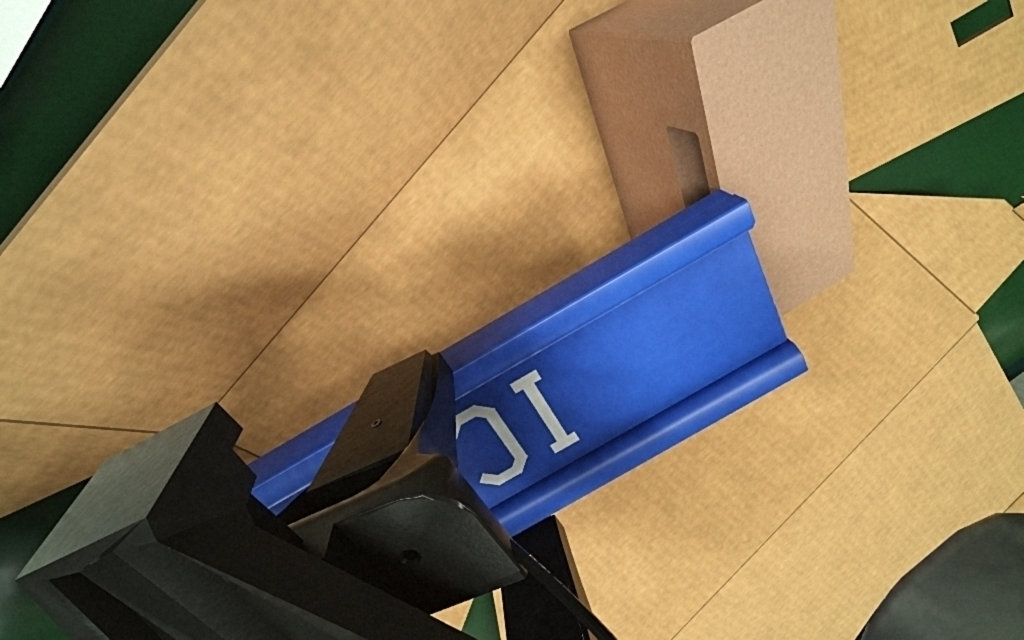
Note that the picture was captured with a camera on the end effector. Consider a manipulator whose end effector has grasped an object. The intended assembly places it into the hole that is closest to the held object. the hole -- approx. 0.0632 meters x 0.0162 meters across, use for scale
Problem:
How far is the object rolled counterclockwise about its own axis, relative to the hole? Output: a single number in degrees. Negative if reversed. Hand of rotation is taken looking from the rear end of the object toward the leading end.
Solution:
+6
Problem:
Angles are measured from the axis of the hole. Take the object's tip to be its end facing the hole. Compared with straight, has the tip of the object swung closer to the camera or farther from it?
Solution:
closer
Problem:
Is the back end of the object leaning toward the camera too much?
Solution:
No
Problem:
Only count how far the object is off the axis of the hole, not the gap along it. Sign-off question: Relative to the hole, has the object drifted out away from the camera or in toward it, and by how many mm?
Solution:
In toward the camera, 21.0 mm
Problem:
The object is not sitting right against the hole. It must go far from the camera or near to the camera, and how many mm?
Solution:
Far from the camera, by 21.0 mm.
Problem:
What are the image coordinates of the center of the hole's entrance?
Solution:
[701, 218]
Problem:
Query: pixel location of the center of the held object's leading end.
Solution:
[766, 282]
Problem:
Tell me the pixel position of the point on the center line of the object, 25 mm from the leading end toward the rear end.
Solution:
[691, 326]
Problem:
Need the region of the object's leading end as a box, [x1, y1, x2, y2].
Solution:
[720, 186, 809, 372]
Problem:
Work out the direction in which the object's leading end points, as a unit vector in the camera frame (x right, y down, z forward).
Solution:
[0.86, -0.50, -0.05]
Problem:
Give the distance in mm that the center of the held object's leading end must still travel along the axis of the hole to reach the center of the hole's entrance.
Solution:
4.1 mm
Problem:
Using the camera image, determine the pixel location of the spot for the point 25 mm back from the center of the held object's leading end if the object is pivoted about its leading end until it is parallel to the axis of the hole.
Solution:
[696, 325]
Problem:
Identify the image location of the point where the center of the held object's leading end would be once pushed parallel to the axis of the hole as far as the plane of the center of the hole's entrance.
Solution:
[778, 276]
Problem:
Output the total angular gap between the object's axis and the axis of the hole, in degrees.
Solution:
11
